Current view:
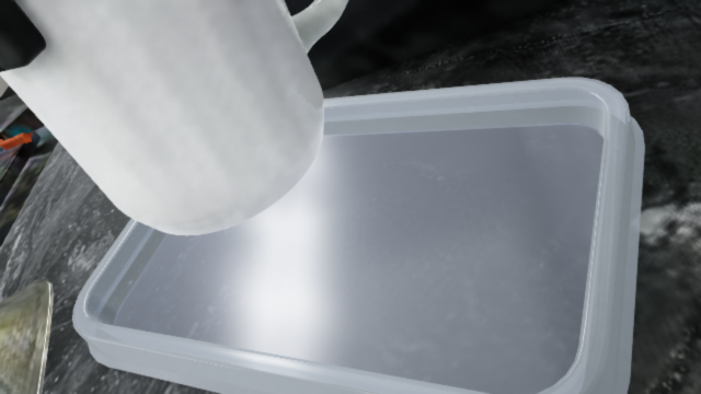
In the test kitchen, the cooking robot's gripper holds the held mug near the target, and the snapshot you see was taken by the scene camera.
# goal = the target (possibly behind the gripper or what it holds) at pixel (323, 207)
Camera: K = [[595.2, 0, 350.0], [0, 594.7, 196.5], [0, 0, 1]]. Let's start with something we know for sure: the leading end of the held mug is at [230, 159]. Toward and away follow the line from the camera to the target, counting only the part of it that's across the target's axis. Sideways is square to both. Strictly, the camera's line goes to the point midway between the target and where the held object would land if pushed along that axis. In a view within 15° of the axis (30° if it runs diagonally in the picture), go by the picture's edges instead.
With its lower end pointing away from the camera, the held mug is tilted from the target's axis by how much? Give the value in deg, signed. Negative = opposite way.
2

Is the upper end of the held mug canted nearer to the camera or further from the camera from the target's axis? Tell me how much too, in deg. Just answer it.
Nearer, 2°

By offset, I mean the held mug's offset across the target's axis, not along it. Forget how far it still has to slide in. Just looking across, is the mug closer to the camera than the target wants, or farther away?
closer

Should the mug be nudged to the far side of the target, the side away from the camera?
Yes

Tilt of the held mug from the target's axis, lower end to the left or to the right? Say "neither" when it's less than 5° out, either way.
neither
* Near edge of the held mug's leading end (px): [263, 215]
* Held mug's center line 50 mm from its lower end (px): [152, 35]
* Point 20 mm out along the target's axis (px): [302, 173]
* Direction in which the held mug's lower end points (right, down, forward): [0.31, 0.67, 0.67]
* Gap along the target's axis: 43.1 mm
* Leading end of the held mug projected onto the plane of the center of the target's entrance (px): [286, 236]
